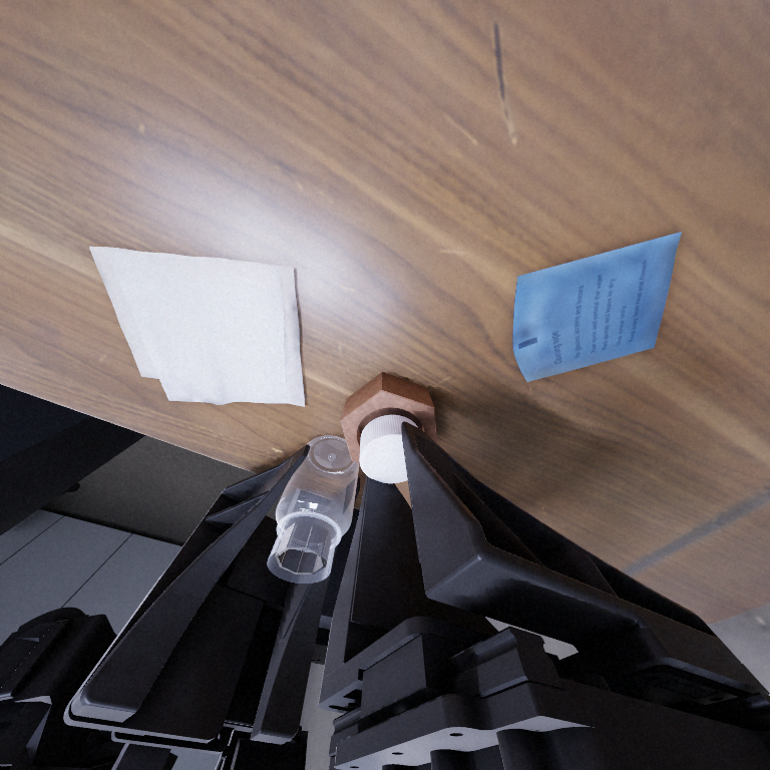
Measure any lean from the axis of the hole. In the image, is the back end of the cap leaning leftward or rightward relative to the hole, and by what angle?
Rightward, 3°
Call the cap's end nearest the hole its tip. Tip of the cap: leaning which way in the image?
Left
